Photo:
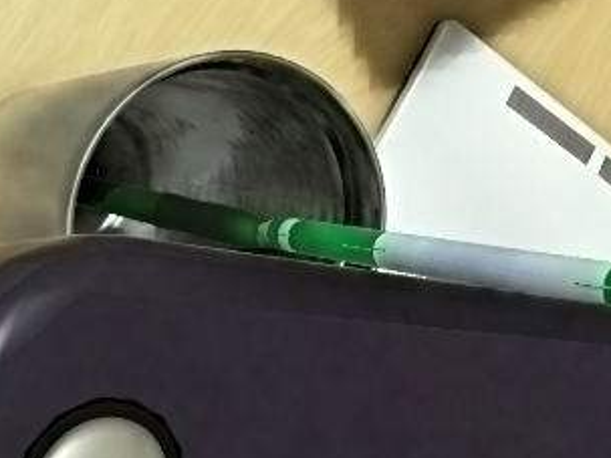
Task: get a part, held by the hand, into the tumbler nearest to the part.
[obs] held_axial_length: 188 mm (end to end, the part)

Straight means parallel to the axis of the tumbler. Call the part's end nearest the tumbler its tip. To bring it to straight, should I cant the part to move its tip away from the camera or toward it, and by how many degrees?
Tip away from the camera, 2°

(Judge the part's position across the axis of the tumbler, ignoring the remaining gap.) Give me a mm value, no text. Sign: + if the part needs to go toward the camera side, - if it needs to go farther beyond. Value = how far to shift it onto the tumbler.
4.0

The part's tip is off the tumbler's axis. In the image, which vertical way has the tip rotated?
Down
